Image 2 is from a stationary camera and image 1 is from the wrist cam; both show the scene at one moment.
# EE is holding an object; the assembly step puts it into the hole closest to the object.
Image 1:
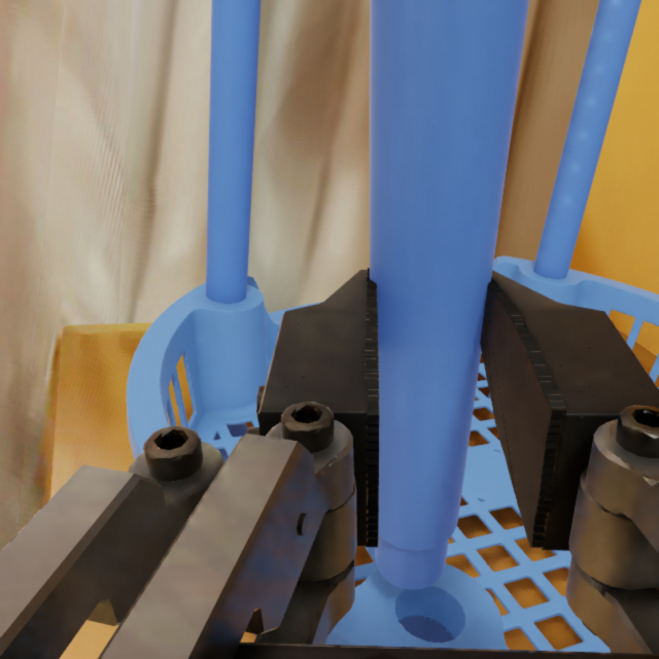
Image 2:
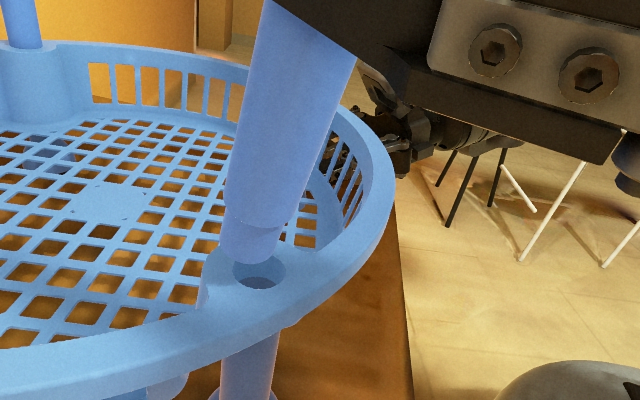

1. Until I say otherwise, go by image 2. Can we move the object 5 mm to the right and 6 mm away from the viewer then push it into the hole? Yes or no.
No. Swing the object's top 7.7 degrees to the left and 12.8 degrees away from the viewer, pivoting on its lower end. Then make that move, and slide it straight in.
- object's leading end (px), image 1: (410, 559)
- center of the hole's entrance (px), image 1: (430, 612)
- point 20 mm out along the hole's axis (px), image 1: (442, 556)
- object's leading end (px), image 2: (247, 242)
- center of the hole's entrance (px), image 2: (259, 269)
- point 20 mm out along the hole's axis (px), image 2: (264, 224)
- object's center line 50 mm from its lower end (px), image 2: (286, 113)
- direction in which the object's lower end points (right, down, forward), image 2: [-0.31, 0.68, 0.67]
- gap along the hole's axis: 17 mm
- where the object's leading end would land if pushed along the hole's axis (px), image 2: (243, 281)
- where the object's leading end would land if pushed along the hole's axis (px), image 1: (400, 605)
